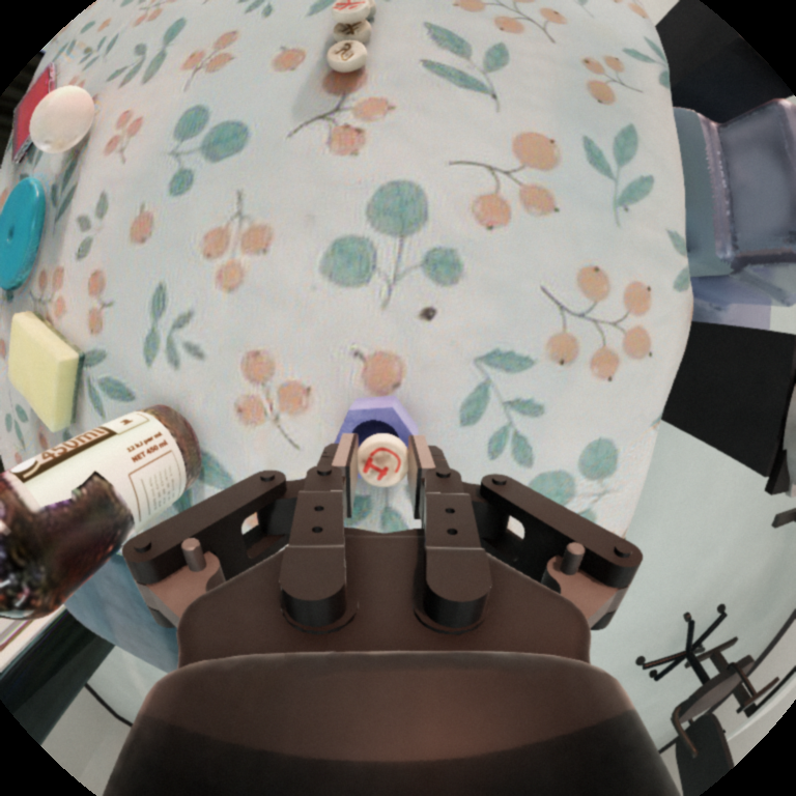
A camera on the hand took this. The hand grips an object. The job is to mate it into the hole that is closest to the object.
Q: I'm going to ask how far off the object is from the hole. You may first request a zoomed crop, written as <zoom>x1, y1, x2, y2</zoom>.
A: <zoom>300, 370, 440, 510</zoom>
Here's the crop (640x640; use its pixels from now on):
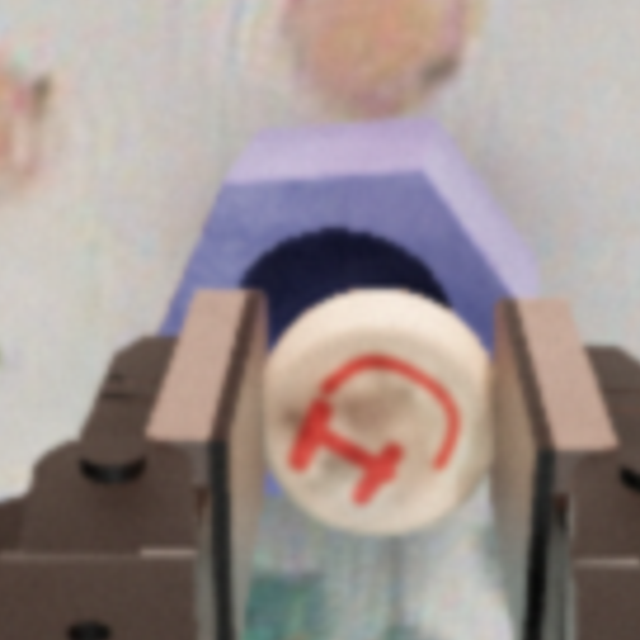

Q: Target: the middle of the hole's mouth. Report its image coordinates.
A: (341, 340)

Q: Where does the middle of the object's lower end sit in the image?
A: (379, 393)

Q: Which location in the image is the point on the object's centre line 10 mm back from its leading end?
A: (378, 434)

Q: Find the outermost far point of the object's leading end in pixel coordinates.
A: (352, 491)

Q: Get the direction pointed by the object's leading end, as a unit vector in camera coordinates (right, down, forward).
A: [-0.03, -0.24, 0.97]

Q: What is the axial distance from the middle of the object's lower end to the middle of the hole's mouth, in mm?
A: 12.5

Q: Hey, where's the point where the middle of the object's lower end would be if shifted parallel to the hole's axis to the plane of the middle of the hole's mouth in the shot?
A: (389, 347)

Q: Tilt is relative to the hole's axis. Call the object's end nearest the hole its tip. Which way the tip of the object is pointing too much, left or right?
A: It points too much to the left.

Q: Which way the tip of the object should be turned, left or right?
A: It should be turned to the right.
